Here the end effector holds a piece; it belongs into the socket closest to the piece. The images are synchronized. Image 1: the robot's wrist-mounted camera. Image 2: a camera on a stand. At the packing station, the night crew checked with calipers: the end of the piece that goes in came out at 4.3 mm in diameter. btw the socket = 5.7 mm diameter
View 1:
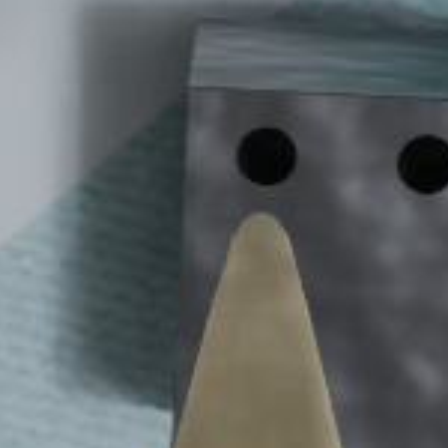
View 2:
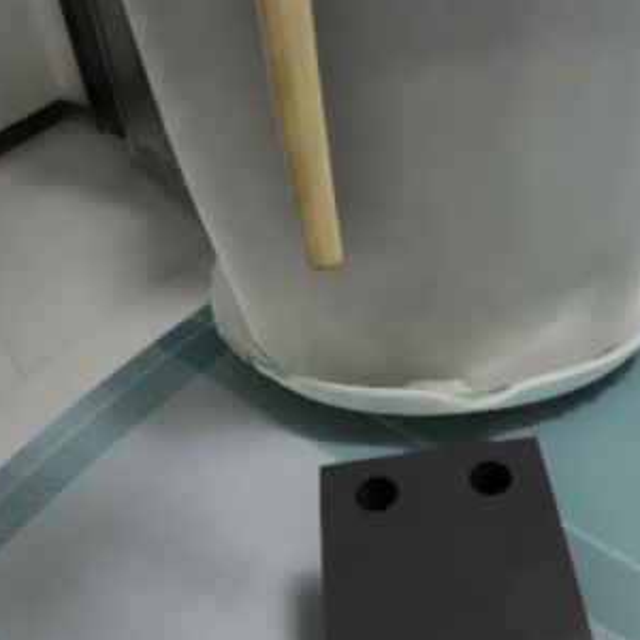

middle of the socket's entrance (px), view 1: x=266, y=156
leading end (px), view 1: x=260, y=232
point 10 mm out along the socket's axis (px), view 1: x=265, y=182
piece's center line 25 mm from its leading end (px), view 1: x=260, y=245
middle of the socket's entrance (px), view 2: x=376, y=493
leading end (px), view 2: x=325, y=269
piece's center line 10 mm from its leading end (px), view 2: x=308, y=167
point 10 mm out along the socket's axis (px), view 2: x=364, y=443
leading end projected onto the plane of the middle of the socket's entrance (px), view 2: x=373, y=484
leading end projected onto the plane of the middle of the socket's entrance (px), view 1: x=264, y=140
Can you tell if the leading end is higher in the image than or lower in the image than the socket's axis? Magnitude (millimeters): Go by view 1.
1.5 mm higher
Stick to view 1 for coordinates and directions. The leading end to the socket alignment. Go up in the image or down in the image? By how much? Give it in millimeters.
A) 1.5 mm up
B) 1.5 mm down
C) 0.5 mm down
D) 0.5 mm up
B
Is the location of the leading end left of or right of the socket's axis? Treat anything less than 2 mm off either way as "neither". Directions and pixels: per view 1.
neither
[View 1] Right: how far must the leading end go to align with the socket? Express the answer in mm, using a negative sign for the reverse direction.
0.2
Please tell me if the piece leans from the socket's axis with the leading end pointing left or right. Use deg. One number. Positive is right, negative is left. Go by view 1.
-0.4
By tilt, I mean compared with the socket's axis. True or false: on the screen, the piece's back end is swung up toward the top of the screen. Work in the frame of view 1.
True
